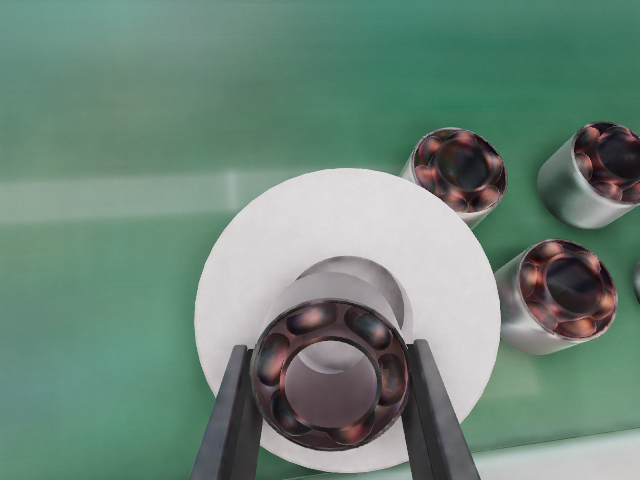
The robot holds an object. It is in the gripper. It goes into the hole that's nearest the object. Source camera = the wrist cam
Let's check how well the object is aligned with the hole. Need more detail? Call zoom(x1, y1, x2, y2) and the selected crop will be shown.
zoom(220, 190, 510, 480)
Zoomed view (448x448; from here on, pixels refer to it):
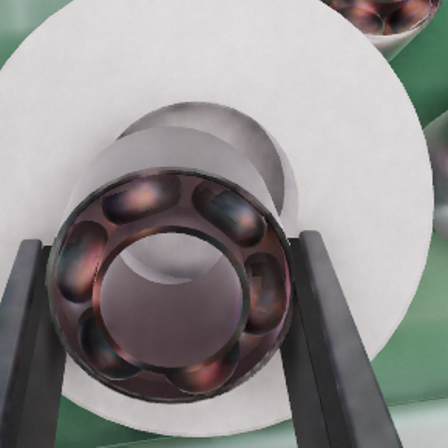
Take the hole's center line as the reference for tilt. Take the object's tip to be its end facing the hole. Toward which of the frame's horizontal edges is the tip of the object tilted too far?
Toward the top edge
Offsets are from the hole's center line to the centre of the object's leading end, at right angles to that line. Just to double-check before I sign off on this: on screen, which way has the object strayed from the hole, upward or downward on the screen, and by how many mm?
Downward, 4.1 mm
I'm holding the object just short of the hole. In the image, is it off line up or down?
down
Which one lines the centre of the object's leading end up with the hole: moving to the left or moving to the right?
Right
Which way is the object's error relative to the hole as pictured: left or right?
Left
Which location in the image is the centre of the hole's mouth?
[196, 203]
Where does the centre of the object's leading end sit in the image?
[170, 227]
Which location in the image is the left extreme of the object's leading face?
[66, 227]
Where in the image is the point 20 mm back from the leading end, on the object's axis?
[170, 263]
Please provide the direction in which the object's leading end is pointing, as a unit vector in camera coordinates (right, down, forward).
[0.02, -0.16, 0.99]
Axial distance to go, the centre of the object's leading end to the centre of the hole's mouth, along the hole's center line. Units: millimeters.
Hard to tell from nearly end-on: roughly 2 to 21 mm. A side view would help.
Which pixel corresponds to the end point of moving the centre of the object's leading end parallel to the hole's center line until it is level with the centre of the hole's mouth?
[170, 222]
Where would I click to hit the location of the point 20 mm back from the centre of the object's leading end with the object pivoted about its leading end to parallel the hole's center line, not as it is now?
[170, 248]
